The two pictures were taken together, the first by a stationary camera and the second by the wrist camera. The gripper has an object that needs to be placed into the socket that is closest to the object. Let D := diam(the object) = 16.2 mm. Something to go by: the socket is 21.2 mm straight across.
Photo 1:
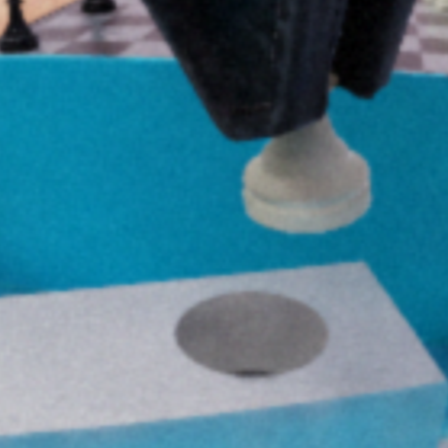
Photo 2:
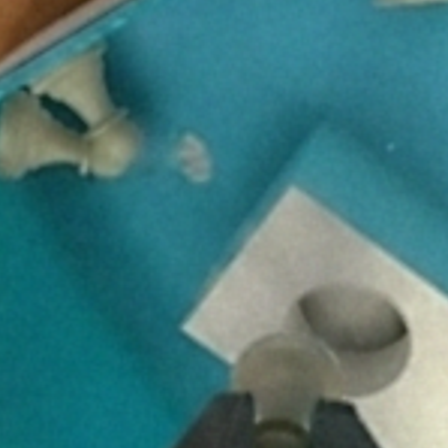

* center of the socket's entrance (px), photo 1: (252, 330)
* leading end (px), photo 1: (307, 201)
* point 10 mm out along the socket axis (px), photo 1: (253, 267)
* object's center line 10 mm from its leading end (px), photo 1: (303, 130)
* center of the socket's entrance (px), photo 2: (345, 341)
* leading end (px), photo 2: (288, 378)
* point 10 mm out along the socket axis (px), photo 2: (336, 374)
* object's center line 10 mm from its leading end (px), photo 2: (282, 418)
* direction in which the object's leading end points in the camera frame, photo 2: [0.06, -0.42, 0.91]
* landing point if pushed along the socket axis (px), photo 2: (310, 316)
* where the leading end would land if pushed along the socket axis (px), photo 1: (301, 325)
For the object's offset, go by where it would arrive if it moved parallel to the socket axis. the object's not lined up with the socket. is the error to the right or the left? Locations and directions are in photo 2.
to the left
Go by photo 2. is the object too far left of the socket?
yes
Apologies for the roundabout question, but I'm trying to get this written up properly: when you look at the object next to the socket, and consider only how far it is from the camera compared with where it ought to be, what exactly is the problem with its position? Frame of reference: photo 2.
It's too close to the camera
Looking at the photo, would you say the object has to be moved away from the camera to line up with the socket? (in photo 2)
Yes
